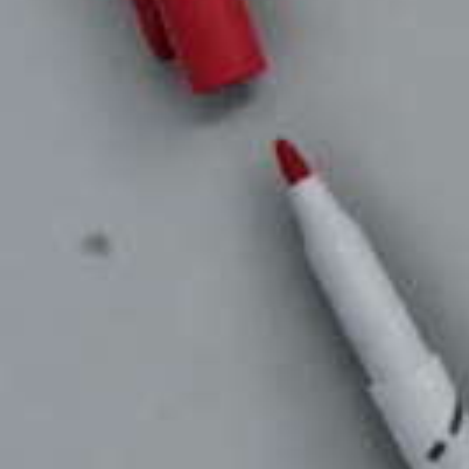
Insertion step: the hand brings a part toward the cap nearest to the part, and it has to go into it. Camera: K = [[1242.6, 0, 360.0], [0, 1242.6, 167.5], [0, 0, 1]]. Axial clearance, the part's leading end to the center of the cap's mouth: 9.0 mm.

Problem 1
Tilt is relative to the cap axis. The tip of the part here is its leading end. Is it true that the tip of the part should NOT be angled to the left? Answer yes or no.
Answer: yes
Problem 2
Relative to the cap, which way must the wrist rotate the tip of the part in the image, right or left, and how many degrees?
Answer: Right, 8 degrees
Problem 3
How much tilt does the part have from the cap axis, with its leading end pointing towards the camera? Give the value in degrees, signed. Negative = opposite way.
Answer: -7
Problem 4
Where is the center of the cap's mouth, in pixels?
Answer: (231, 83)
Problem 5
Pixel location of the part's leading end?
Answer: (278, 138)
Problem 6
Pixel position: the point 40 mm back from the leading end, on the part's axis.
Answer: (419, 401)
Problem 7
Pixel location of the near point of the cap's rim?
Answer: (230, 82)
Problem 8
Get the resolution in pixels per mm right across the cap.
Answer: 7.5
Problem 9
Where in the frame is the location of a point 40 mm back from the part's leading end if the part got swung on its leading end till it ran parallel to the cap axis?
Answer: (378, 412)
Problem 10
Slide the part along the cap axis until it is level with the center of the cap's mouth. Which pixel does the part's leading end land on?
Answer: (255, 75)
